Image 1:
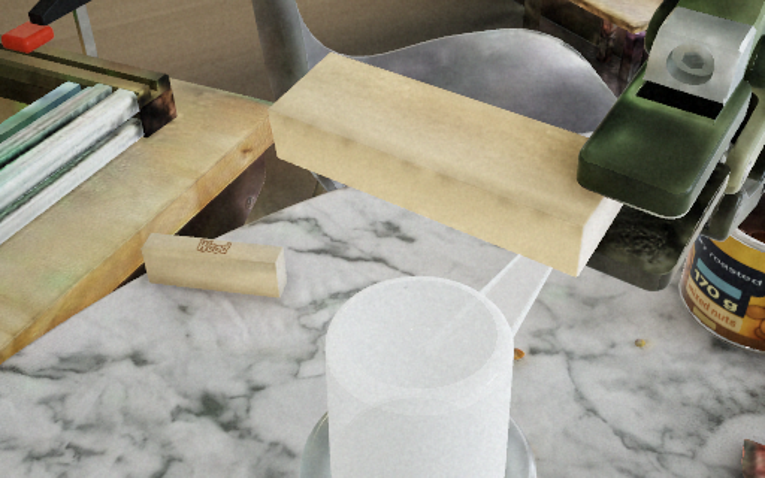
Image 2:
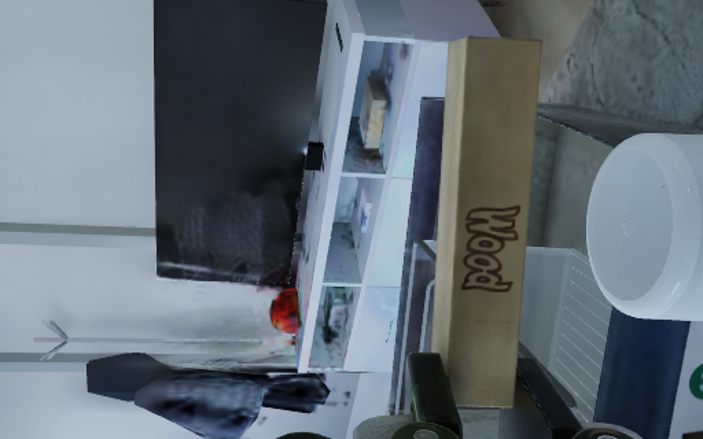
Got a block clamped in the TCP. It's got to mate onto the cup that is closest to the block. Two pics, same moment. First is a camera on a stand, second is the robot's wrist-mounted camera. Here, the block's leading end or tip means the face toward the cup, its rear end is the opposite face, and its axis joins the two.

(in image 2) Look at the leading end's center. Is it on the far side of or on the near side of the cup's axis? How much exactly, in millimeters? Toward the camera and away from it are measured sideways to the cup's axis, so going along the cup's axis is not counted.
Near side, 13.4 mm

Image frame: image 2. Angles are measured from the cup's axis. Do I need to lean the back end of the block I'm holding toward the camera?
Yes.

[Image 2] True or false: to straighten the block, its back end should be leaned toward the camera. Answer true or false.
true

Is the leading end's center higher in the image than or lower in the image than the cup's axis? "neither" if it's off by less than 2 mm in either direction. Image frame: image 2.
neither
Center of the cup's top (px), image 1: (418, 330)
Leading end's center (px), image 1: (443, 179)
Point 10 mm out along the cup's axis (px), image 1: (419, 299)
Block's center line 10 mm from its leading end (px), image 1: (442, 145)
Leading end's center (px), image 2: (513, 221)
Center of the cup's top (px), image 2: (626, 224)
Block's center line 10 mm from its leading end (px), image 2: (466, 219)
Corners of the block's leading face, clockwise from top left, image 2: (512, 44), (543, 39), (514, 409), (490, 364)
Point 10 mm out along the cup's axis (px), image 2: (587, 222)
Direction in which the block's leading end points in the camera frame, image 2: [1.00, 0.03, 0.03]
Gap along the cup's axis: 34.4 mm
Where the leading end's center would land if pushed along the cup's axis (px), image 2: (659, 227)
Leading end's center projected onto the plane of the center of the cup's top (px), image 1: (439, 295)

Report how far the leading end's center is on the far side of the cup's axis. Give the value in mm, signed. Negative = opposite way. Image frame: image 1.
12.5

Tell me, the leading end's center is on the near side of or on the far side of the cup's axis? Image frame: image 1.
Far side
